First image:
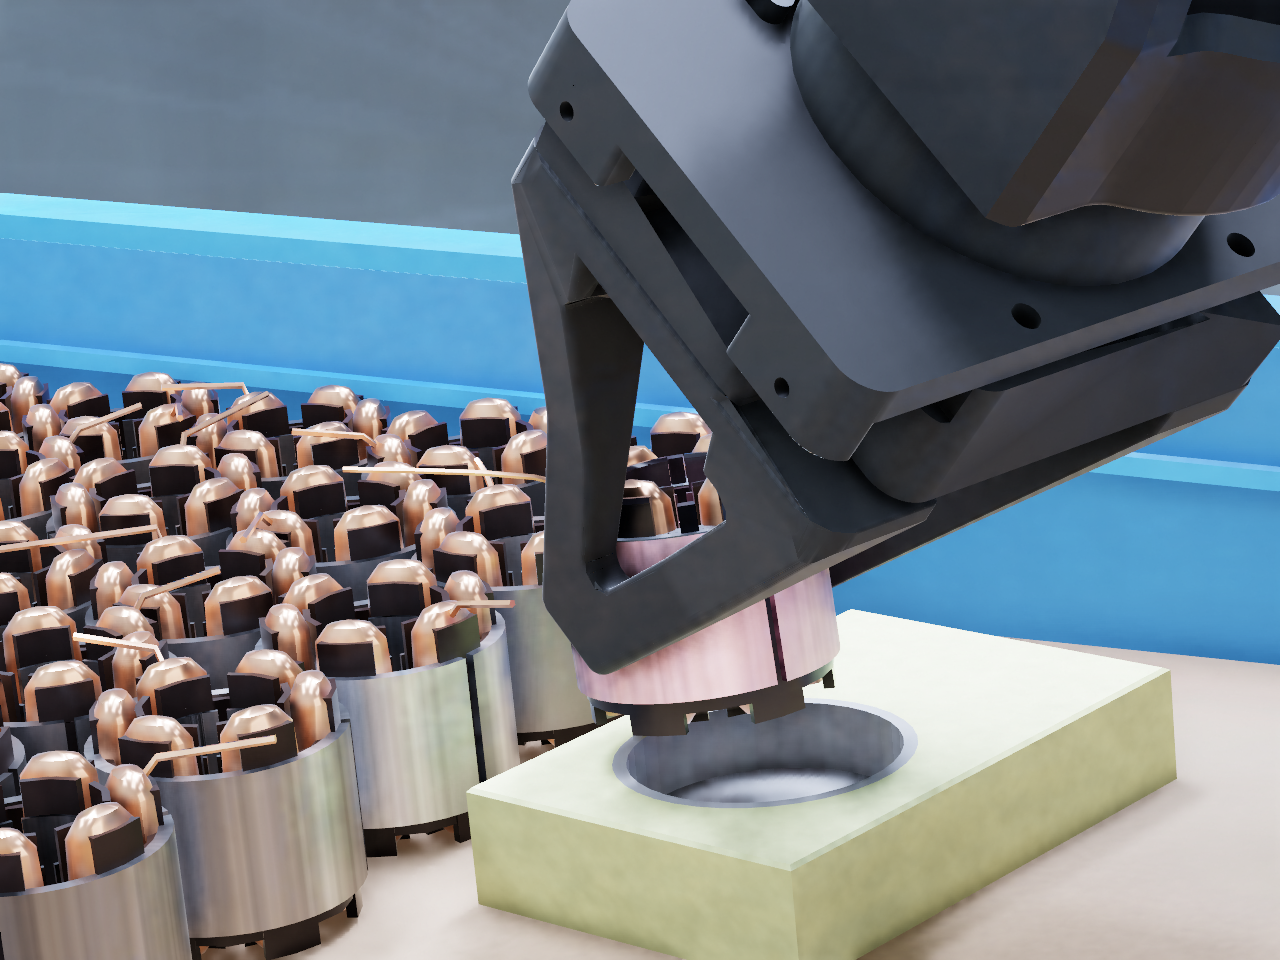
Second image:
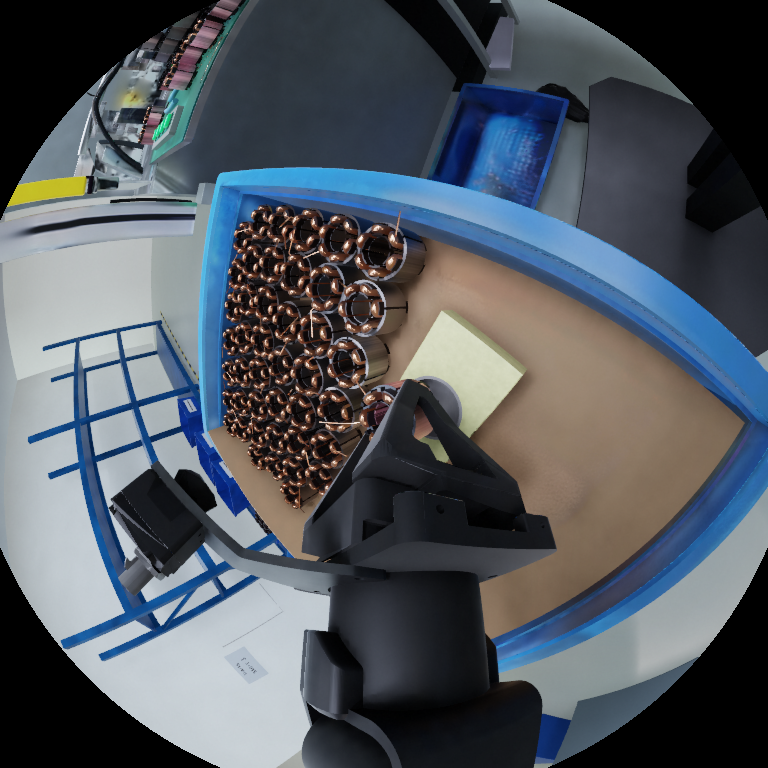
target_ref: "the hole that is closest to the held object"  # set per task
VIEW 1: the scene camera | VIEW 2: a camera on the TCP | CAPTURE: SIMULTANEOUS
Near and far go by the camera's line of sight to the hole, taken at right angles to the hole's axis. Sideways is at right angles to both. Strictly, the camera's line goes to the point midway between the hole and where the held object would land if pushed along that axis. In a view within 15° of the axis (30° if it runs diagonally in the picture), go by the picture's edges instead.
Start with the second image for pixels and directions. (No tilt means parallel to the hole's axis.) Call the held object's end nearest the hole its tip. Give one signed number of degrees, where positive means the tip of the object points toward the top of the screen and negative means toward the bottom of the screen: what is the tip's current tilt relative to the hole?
-6

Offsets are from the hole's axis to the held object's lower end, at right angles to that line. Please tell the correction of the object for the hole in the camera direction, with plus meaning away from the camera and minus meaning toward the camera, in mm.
-4.0 mm

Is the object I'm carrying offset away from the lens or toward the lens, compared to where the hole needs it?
It's offset away from the lens.

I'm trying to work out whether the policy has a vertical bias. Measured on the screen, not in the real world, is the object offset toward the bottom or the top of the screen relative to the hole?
Top

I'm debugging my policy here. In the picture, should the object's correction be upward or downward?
Downward

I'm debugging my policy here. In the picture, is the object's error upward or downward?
Upward
